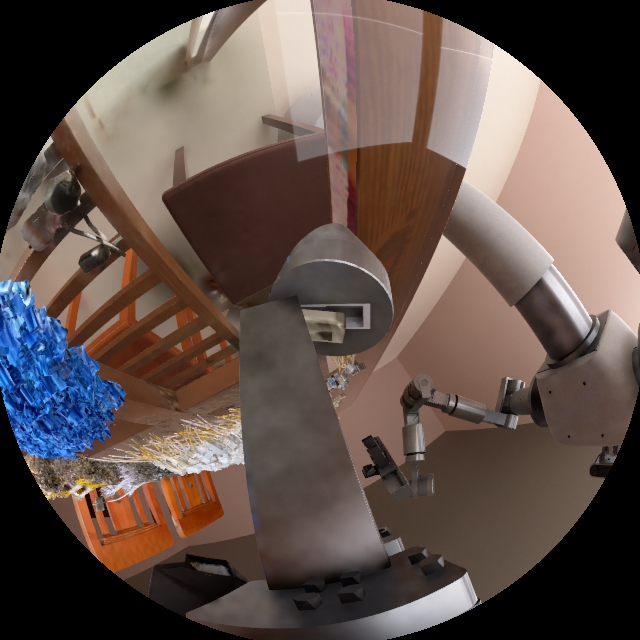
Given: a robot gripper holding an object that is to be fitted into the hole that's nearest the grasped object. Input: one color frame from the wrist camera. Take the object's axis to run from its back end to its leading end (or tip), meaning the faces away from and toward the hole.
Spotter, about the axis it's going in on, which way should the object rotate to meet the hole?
Counterclockwise
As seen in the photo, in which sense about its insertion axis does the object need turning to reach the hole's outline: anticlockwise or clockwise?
anticlockwise
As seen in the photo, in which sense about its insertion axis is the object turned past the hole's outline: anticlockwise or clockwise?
clockwise
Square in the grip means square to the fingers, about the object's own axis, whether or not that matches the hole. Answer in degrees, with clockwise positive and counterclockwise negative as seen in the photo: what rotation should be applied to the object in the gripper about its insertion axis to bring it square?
-10°
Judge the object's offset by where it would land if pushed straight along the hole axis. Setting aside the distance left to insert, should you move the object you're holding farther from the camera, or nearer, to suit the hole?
Nearer
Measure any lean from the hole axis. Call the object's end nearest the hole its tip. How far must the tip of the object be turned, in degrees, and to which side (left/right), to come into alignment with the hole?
4 degrees, right
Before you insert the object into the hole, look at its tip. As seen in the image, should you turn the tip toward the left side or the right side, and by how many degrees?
The right side, 4 degrees
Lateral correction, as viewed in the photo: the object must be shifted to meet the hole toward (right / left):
Right
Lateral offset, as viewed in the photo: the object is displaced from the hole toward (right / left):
Left
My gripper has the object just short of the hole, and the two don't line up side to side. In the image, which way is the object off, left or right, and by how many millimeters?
Left, 7.1 mm
